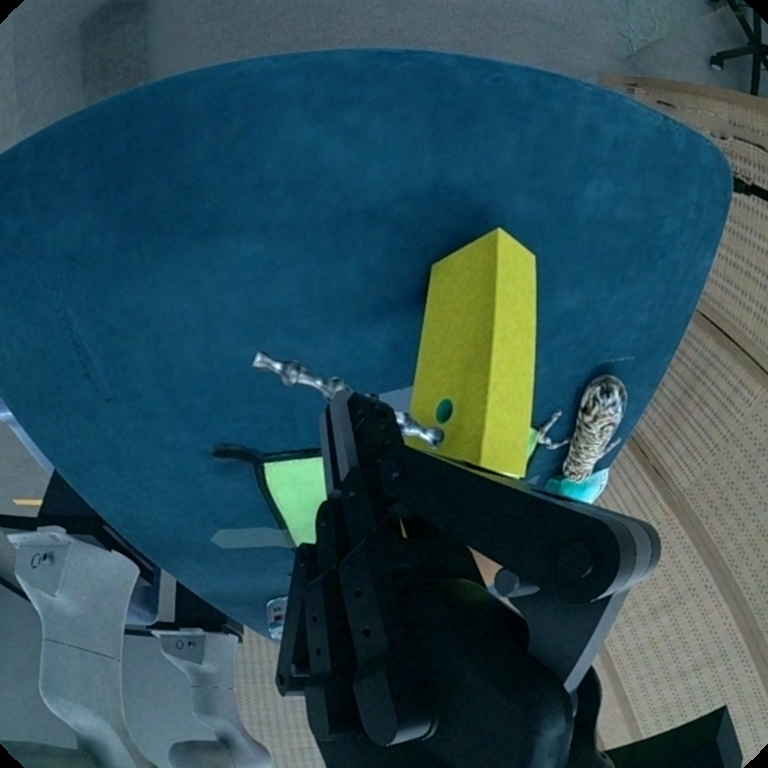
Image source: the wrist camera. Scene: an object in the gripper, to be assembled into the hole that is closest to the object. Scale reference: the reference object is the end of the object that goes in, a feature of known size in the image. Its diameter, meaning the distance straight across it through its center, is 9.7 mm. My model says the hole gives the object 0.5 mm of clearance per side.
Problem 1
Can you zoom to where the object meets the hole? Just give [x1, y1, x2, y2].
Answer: [360, 360, 510, 510]
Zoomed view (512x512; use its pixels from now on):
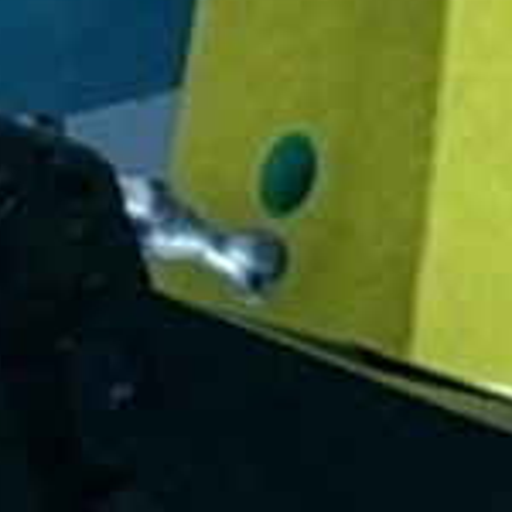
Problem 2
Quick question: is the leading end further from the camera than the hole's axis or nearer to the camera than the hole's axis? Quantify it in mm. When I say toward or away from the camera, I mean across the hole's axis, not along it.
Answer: nearer, 9.8 mm
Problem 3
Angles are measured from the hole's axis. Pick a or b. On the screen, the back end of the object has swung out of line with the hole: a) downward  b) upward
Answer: b
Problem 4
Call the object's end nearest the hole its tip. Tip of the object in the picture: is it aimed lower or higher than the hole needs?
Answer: lower
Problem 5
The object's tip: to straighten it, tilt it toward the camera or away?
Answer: Away, by 5°.
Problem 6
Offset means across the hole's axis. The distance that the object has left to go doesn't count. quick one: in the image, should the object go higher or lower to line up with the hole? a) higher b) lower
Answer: a
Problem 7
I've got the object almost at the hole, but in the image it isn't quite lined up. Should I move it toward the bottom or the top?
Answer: top
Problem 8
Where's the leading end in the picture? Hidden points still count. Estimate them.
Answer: (265, 268)
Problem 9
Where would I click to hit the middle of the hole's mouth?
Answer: (287, 175)
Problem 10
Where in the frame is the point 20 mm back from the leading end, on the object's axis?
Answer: (138, 215)
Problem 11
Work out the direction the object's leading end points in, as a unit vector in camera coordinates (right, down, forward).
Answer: [0.83, 0.39, 0.40]
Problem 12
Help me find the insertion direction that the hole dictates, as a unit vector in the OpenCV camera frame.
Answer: [0.83, 0.28, 0.48]
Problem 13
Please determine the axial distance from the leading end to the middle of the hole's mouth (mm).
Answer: 7.2 mm
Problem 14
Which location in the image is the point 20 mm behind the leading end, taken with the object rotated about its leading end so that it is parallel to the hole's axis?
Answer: (139, 235)
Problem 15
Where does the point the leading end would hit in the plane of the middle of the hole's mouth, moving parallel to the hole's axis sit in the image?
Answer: (306, 279)
